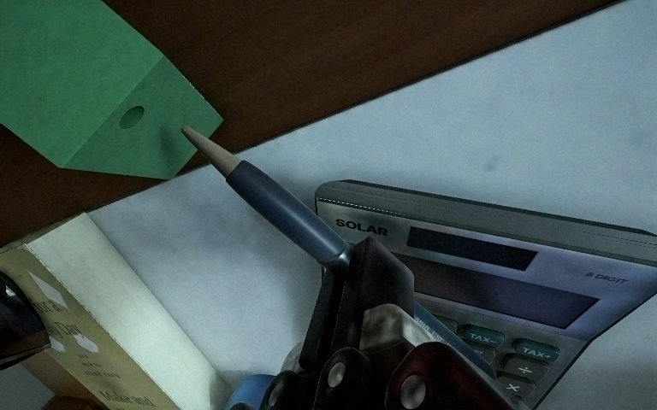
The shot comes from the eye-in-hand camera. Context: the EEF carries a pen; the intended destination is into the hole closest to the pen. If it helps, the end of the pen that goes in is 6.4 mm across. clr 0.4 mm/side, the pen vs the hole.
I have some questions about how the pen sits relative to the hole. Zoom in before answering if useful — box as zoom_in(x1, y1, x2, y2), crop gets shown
zoom_in(80, 70, 280, 270)
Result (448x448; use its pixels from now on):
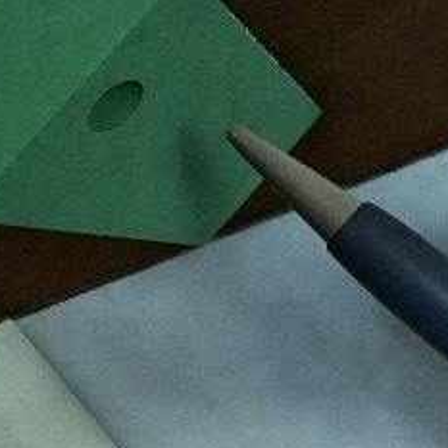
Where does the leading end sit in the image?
[228, 127]
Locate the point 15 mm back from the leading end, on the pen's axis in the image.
[333, 216]
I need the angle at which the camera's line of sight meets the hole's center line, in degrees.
64
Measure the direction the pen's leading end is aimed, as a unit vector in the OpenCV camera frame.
[-0.71, -0.64, -0.29]
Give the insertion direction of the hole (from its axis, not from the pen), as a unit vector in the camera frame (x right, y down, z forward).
[-0.76, -0.65, -0.11]
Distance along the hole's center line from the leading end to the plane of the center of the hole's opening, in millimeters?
9 mm
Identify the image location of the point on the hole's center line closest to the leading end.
[182, 160]
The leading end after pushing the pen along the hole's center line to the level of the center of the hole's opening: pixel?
[165, 76]
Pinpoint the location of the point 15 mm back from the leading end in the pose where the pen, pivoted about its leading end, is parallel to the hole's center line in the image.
[331, 214]
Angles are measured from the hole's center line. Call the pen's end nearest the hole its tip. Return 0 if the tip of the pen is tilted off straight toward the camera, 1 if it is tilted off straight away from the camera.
0
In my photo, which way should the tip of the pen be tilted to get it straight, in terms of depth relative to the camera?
Away from the camera
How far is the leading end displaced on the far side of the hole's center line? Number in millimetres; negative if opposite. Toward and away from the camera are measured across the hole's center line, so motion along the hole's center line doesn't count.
3
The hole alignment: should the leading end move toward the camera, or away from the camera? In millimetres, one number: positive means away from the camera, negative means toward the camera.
-3
